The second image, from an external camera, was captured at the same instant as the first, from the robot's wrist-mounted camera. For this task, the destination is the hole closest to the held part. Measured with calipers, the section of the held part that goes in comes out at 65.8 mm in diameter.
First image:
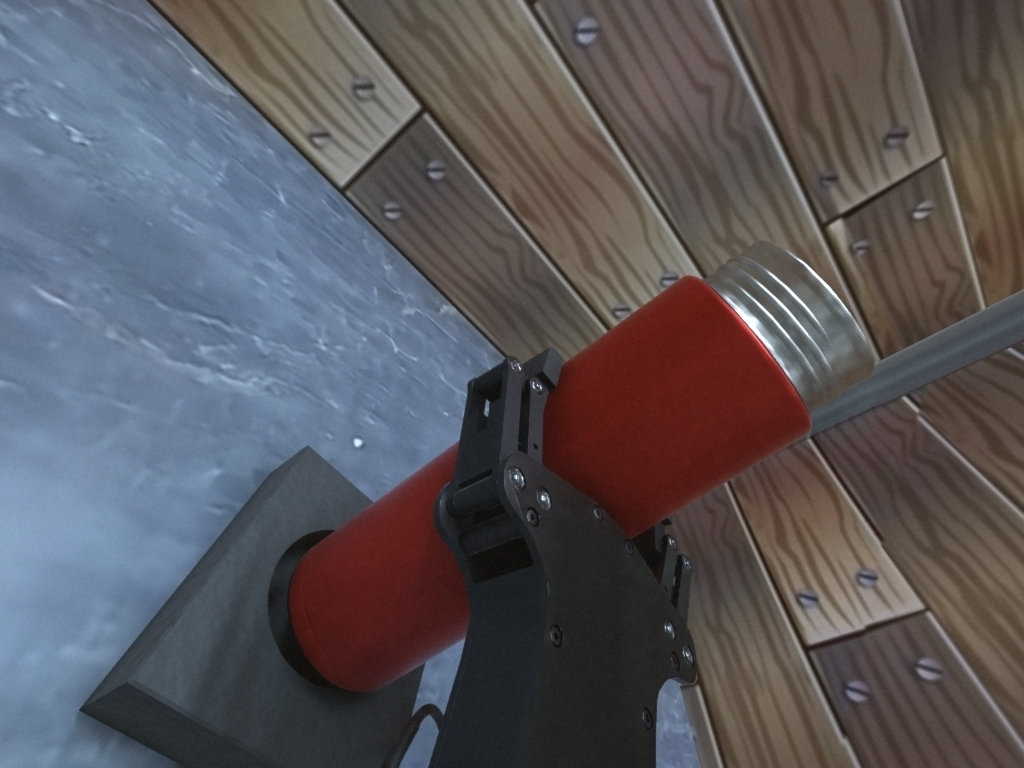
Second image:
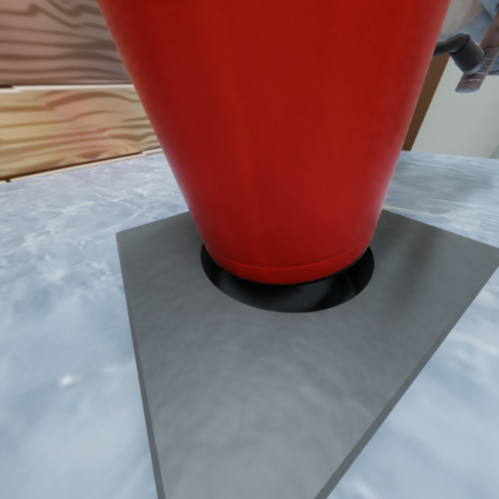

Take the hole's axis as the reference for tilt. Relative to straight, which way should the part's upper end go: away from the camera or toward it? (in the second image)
Its upper end should go away from the camera.
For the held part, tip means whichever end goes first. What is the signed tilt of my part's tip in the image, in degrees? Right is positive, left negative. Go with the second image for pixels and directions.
6.3°
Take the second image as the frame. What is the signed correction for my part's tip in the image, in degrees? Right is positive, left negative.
-6.3°
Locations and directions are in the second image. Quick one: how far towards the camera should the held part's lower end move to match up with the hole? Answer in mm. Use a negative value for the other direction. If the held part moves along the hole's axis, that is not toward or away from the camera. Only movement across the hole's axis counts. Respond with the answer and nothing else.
6.1
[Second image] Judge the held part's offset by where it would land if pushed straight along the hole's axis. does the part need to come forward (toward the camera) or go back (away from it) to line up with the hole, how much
forward, 6.1 mm
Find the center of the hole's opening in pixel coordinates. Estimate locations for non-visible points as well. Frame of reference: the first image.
(339, 602)
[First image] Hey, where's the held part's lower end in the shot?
(351, 612)
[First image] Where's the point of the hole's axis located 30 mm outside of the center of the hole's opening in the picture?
(384, 578)
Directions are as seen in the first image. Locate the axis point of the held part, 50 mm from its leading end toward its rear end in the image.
(435, 555)
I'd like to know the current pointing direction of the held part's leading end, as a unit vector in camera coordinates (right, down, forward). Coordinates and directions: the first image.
[-0.78, 0.58, 0.24]
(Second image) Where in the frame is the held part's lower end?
(281, 224)
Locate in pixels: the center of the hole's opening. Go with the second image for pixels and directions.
(282, 242)
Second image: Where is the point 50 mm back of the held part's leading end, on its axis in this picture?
(269, 62)
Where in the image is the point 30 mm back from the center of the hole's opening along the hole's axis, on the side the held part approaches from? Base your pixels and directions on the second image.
(287, 166)
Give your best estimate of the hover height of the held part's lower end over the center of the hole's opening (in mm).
4.9 mm
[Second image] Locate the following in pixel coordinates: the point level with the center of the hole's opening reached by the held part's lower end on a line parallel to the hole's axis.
(281, 234)
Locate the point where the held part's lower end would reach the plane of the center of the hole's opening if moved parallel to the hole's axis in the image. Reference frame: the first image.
(343, 616)
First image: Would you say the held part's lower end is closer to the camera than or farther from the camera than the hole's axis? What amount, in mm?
Closer, 0.2 mm
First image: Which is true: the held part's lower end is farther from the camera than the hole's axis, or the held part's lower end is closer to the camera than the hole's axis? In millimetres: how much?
Closer, 0.2 mm
